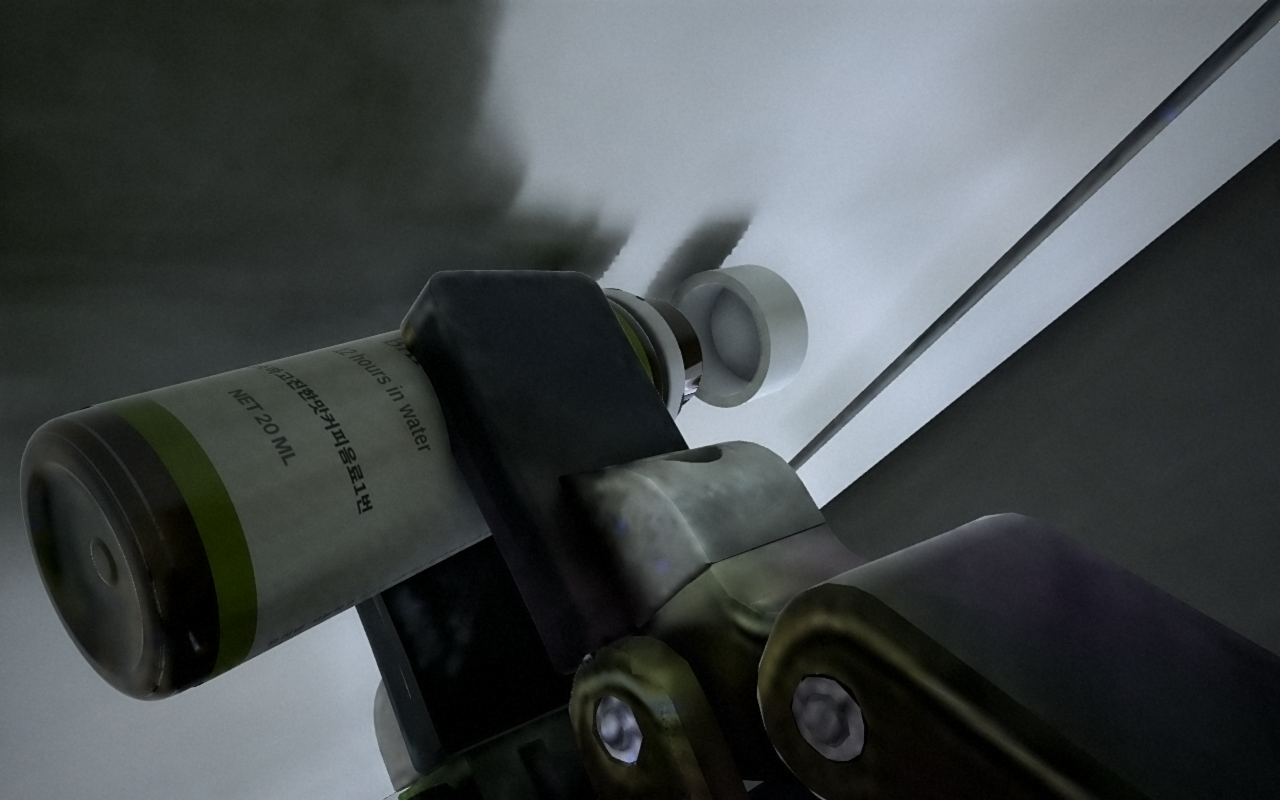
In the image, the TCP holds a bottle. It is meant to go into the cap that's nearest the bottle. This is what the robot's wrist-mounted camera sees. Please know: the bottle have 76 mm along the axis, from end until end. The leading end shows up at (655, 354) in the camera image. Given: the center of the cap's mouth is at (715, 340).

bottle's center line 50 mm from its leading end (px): (363, 464)
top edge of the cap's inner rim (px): (700, 284)
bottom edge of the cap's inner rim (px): (729, 395)
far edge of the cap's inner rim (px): (675, 351)
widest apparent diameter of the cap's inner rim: 115 px
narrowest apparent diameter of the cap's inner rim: 84 px
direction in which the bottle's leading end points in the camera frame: [0.59, -0.26, 0.77]
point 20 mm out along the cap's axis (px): (622, 365)
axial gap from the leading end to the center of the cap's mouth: 1.62 cm
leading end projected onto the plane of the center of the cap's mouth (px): (729, 334)
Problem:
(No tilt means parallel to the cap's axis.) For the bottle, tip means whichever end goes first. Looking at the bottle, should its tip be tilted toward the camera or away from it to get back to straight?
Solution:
toward
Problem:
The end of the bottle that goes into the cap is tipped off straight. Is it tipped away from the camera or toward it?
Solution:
away
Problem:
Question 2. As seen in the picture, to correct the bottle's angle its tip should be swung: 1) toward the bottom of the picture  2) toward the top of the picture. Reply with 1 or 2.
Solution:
1
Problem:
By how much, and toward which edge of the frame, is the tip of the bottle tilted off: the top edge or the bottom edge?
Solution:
3° toward the top edge
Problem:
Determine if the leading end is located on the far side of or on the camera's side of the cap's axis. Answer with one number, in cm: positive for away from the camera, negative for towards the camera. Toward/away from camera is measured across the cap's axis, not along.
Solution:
-0.31
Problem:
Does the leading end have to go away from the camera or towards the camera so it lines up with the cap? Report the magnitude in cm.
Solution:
away, 0.31 cm
